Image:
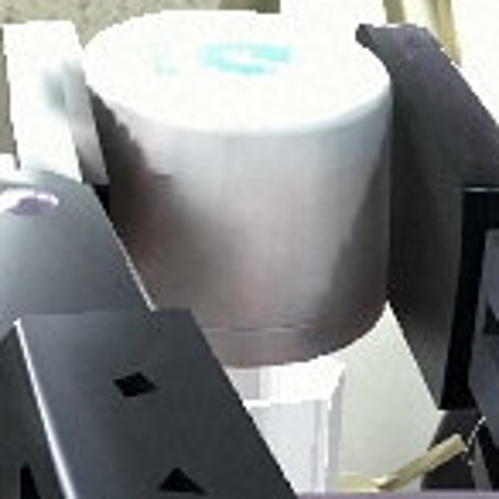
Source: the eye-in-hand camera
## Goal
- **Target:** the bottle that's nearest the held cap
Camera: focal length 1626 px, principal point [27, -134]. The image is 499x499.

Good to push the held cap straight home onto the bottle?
Not yet. Swing the held cap's upper end 15° further from the camera, pivoting on its leading end. Then slide it straight on.
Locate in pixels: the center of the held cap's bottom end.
[220, 278]
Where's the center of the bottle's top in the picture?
[211, 361]
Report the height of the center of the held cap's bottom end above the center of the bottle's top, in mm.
8.5
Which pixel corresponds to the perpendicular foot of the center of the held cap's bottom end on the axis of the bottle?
[216, 276]
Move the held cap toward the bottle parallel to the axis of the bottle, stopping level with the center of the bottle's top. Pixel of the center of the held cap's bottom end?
[215, 363]
